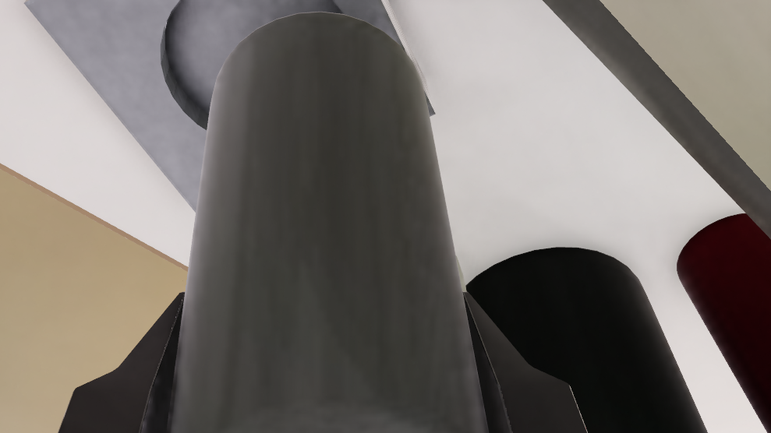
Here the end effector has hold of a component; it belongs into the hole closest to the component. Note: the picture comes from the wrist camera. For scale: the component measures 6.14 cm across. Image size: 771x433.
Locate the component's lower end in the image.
[319, 109]
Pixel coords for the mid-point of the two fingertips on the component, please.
[325, 295]
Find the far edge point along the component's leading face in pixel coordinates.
[315, 193]
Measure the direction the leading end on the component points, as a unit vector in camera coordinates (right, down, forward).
[-0.07, -0.63, 0.78]
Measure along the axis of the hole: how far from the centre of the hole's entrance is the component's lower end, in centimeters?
4.16 cm
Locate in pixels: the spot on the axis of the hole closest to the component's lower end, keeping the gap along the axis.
[255, 130]
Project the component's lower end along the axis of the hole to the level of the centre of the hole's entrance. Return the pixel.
[316, 46]
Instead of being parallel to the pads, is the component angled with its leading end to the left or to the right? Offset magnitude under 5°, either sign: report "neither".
neither
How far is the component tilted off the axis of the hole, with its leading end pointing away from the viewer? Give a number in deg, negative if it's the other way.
0
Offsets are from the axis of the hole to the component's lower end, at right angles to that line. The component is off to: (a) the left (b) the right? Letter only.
b
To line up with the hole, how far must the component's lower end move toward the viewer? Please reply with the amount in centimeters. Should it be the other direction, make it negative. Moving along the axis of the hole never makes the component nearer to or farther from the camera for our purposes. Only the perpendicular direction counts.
-0.76
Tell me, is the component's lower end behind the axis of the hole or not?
No
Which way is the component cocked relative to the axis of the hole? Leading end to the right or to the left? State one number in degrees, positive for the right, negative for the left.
1
